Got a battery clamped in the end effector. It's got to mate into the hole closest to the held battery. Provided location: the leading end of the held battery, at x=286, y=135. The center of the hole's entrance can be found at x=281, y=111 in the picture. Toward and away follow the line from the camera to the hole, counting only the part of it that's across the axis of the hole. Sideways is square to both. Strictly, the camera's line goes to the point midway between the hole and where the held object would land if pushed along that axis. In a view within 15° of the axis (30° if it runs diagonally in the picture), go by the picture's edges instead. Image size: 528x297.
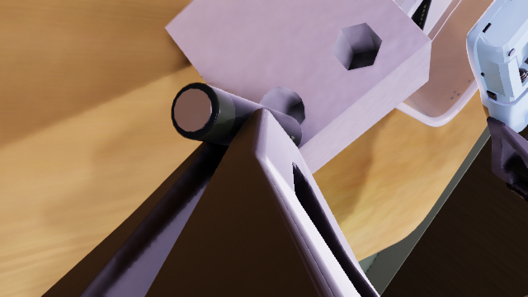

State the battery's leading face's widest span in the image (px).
38
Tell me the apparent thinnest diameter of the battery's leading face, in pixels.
35
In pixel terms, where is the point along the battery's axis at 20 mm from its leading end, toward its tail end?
x=251, y=126
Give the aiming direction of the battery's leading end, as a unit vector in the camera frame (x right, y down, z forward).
[0.42, 0.08, 0.90]
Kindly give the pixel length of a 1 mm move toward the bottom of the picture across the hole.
3.8
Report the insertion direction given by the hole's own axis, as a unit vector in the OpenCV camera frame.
[0.31, 0.06, 0.95]
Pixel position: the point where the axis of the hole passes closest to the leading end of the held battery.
x=279, y=110
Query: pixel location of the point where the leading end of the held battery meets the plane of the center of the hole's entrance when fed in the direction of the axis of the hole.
x=287, y=136
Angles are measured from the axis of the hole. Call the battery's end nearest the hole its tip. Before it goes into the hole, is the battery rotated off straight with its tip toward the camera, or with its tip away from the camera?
It's rotated with its tip toward the camera.
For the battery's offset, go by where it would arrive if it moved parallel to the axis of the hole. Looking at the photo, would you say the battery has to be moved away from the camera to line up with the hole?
Yes
